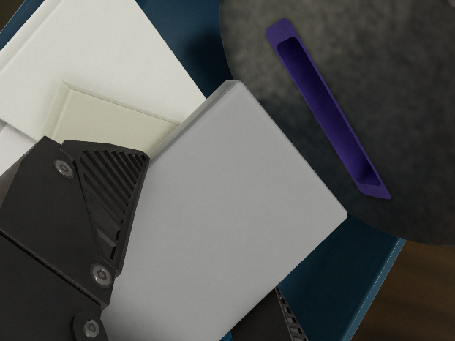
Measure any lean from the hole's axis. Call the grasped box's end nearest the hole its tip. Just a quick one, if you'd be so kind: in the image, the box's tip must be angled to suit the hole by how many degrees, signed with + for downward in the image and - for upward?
+3°

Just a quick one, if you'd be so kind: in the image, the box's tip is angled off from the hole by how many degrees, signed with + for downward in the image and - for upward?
-3°

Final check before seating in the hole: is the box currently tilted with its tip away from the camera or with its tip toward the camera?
It is tilted with its tip 12° toward the camera.

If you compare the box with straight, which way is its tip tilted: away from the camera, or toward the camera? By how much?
Toward the camera, 12 degrees

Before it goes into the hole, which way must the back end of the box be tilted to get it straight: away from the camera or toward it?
The back end must be tilted 12° toward the camera.

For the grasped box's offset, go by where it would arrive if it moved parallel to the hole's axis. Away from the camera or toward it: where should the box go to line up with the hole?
Away from it
